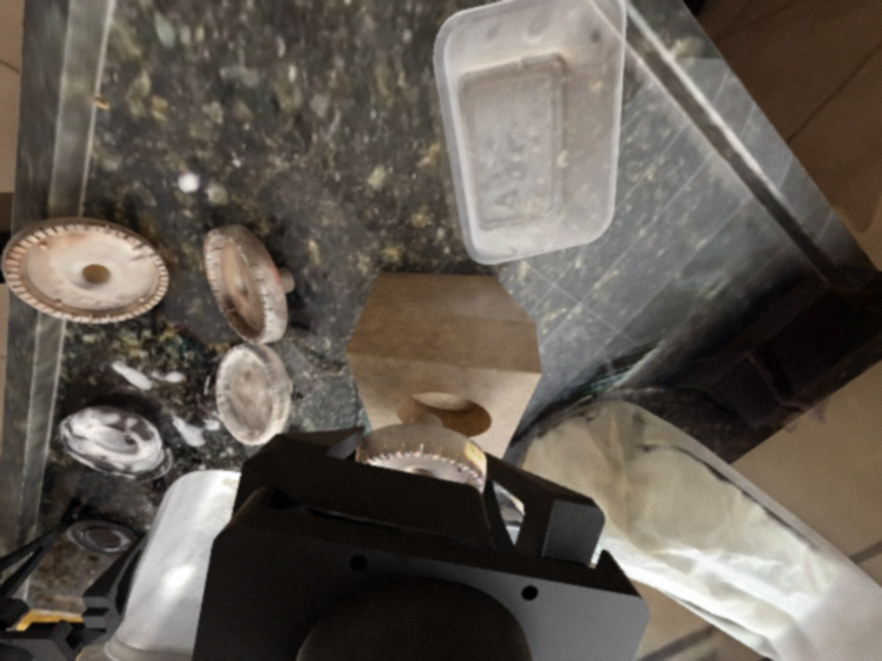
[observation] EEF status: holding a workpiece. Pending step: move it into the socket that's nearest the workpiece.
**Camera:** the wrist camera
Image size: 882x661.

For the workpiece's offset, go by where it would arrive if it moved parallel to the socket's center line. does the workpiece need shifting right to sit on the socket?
yes

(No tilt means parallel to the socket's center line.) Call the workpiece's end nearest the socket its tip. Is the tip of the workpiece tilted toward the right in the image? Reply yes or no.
no

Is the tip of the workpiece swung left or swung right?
It's swung left.

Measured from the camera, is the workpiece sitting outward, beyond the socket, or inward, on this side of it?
Inward

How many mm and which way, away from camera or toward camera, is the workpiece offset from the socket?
4 mm toward the camera.

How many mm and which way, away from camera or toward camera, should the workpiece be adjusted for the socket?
4 mm away from the camera.

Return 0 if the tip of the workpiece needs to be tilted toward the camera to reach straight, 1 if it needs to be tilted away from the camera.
0

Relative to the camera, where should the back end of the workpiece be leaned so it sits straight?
Away from the camera

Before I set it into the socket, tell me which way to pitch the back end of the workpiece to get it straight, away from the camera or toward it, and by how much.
Away from the camera by 8°
